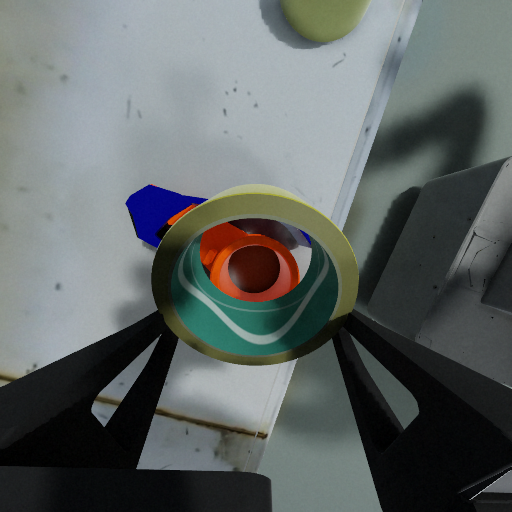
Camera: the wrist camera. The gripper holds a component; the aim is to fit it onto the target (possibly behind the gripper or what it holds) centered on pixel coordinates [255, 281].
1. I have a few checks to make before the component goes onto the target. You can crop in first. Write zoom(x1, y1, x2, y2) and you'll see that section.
zoom(120, 80, 380, 340)
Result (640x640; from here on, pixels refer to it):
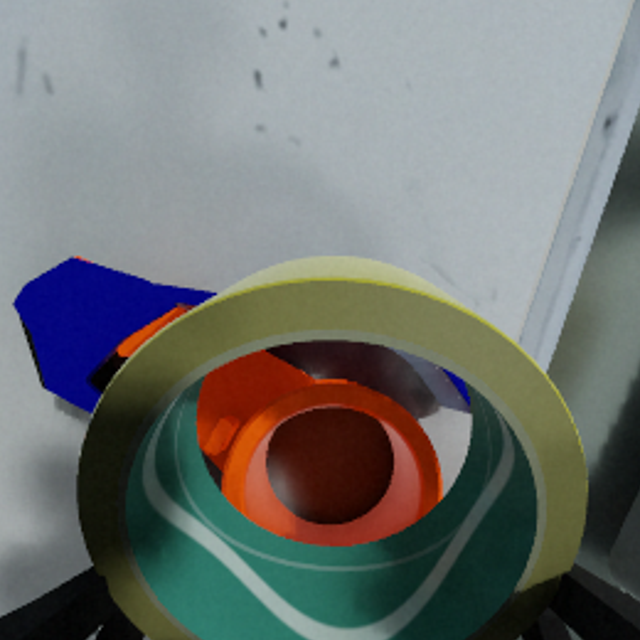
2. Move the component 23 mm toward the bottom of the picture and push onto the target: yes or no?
No. Tilt the component's back end 18° toward the top of the picture, pivoting on its leading end. Then make that move, and push it straight on.
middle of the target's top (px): (333, 495)
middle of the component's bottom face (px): (333, 436)
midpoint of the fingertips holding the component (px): (332, 557)
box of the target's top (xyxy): [222, 384, 441, 599]
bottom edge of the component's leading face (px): (334, 569)
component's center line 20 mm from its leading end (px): (332, 473)
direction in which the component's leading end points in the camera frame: [0.01, -0.42, 0.91]
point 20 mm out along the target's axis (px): (334, 512)
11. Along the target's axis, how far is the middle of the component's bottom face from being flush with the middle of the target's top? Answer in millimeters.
Hard to tell from nearly end-on: probably 18 to 34 mm. A look from the side would settle it.
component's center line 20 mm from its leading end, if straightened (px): (335, 448)
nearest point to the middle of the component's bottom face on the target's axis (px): (334, 515)
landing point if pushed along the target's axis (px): (332, 427)
